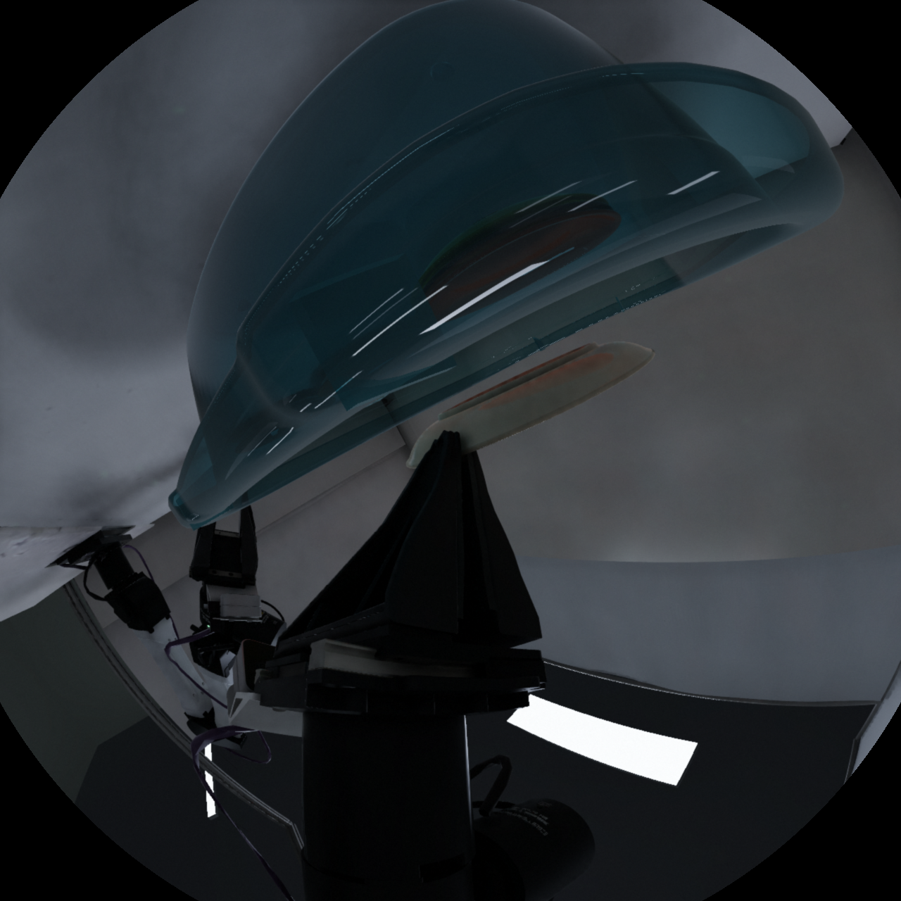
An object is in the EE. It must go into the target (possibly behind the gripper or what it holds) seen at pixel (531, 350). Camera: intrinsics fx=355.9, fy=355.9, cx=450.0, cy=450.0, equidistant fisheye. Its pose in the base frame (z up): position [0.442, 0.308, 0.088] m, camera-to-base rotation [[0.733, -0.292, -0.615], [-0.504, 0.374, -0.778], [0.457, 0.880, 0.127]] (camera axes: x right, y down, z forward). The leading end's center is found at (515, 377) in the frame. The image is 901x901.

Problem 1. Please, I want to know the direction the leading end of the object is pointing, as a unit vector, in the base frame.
[0.01, -0.01, -1.00]
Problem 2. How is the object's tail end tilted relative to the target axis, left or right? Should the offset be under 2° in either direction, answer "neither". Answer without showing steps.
neither
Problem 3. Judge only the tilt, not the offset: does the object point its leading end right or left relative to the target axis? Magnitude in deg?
1° right
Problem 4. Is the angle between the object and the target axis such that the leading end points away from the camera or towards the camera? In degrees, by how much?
1° away
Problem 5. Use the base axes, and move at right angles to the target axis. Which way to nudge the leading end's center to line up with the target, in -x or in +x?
+x
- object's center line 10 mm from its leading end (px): (523, 393)
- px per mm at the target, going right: 1.7
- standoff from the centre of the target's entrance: 9.7 mm
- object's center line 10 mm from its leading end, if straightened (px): (523, 393)
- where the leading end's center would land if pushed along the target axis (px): (507, 361)
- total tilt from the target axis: 1°
